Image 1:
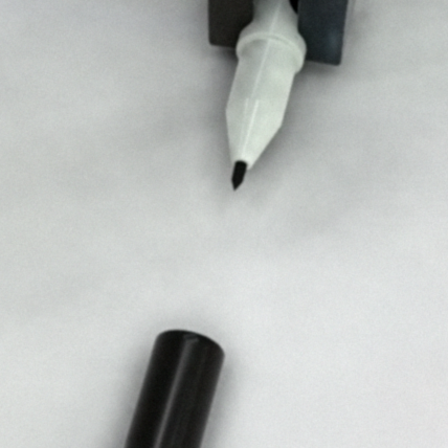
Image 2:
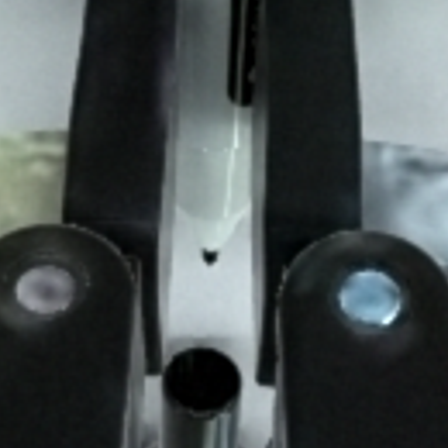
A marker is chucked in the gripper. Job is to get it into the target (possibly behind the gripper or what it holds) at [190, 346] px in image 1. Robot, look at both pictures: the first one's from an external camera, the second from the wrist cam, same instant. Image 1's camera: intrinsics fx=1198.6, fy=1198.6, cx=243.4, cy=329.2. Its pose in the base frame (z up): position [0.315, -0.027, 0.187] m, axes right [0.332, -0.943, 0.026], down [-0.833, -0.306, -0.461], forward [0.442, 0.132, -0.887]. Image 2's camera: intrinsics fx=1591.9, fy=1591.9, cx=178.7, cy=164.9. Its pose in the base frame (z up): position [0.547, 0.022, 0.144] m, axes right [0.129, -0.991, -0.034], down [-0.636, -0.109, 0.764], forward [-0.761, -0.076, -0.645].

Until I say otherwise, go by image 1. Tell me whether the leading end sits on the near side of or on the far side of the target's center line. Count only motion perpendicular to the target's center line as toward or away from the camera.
Near side
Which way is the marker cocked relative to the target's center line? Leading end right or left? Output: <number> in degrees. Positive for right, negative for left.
1
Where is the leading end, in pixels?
(234, 191)
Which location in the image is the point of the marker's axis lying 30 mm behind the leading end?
(274, 36)
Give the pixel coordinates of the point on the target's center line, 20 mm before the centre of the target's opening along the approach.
(223, 227)
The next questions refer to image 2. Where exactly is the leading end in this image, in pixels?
(209, 267)
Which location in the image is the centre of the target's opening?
(201, 379)
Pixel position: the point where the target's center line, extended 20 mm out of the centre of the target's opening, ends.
(206, 281)
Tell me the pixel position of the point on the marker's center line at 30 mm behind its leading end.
(215, 79)
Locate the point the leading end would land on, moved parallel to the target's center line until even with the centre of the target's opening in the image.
(204, 392)
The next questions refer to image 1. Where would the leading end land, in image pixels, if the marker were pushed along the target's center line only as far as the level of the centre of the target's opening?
(192, 340)
